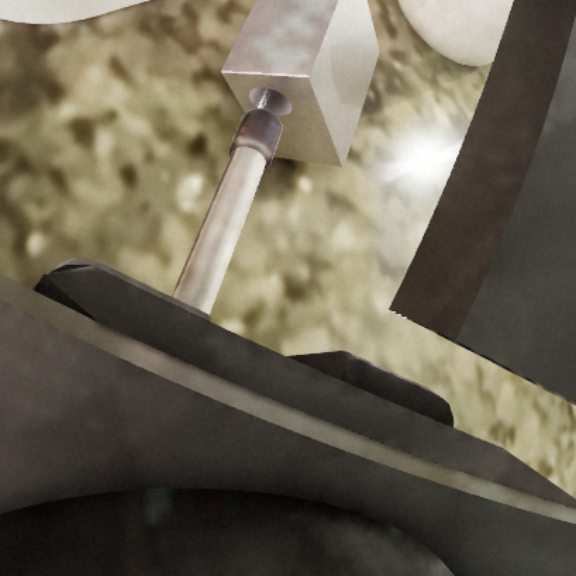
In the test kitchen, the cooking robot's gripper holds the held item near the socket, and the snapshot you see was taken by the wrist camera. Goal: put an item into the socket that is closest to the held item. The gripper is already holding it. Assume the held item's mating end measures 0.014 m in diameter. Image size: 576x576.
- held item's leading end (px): (263, 122)
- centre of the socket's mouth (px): (270, 102)
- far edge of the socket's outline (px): (265, 112)
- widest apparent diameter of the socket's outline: 45 px
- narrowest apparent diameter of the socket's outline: 24 px
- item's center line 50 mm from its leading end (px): (216, 243)
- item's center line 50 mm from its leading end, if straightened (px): (206, 257)
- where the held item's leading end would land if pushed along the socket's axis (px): (268, 108)
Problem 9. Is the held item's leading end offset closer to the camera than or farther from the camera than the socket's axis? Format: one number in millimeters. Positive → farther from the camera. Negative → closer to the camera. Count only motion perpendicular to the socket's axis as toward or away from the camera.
4
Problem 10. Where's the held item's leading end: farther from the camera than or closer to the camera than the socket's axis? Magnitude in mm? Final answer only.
farther, 4 mm
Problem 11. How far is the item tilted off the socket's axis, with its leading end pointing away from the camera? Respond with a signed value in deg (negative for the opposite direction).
14
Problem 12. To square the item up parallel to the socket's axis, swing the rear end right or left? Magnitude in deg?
left, 1°
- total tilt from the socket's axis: 14°
